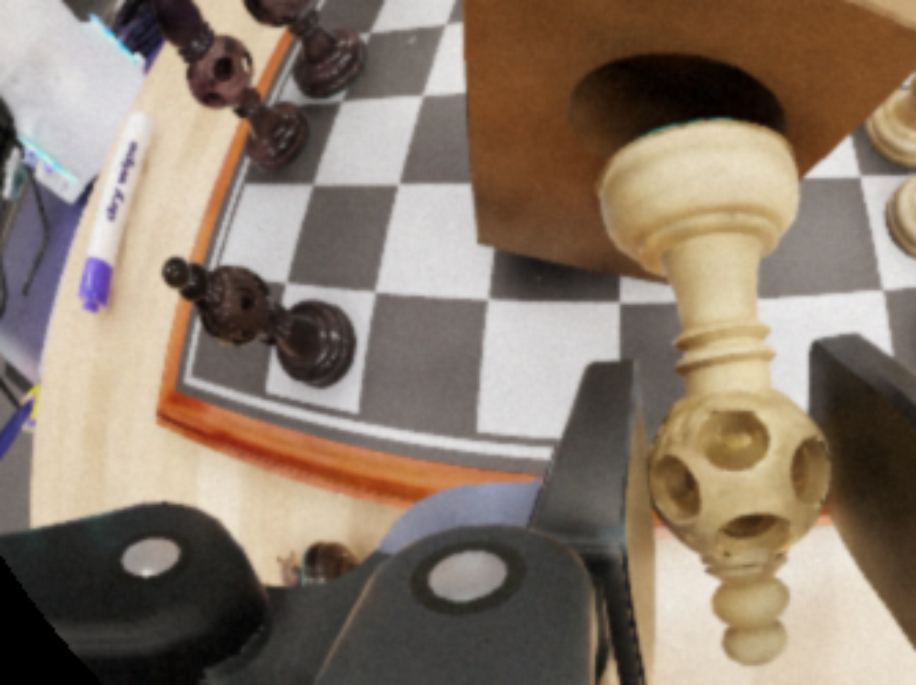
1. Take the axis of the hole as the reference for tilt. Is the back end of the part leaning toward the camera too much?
Yes
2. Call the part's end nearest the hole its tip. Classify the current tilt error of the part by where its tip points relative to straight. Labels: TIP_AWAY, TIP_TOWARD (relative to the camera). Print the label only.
TIP_AWAY
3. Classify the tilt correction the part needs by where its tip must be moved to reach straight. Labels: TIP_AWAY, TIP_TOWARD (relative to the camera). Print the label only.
TIP_TOWARD
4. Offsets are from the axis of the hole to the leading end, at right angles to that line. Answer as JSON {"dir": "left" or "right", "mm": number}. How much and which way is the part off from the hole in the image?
{"dir": "right", "mm": 3.7}
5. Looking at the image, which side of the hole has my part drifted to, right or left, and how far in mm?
Right, 3.7 mm
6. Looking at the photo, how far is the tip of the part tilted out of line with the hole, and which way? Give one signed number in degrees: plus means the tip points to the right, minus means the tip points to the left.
-12°
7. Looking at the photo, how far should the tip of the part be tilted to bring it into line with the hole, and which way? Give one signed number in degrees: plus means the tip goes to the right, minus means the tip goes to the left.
12°
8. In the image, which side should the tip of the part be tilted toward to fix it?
Right
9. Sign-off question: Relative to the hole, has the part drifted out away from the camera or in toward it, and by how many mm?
Out away from the camera, 2.0 mm
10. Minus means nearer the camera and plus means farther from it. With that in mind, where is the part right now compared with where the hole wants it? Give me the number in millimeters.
+2.0 mm
